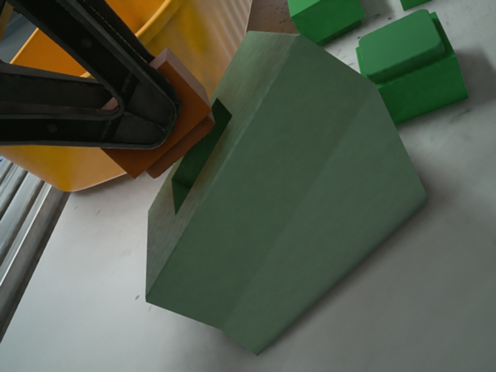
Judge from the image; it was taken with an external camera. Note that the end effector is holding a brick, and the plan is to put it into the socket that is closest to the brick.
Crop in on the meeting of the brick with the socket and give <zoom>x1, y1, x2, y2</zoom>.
<zoom>100, 30, 290, 220</zoom>
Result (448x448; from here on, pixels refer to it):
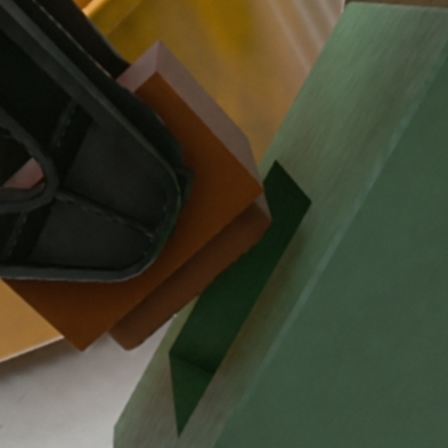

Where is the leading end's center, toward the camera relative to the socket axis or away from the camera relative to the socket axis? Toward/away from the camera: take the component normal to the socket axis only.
away

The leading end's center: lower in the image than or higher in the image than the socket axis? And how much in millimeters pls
higher, 1 mm

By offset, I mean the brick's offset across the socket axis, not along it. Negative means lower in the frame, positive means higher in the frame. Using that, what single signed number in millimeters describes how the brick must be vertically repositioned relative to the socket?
-1 mm

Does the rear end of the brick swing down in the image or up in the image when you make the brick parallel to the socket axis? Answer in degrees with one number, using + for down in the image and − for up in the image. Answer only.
18

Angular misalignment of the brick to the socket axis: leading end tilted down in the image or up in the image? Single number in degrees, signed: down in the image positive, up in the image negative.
18

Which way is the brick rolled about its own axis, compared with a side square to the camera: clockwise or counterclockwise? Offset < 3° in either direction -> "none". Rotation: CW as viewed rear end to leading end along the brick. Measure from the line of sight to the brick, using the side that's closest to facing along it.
clockwise

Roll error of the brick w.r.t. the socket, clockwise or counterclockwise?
clockwise

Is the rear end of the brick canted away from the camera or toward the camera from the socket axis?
toward
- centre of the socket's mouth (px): (230, 287)
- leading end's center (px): (197, 262)
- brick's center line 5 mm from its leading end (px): (172, 237)
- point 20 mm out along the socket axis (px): (95, 217)
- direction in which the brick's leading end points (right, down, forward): [0.63, 0.66, 0.40]
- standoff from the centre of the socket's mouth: 4 mm
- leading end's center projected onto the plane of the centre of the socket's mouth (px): (224, 277)
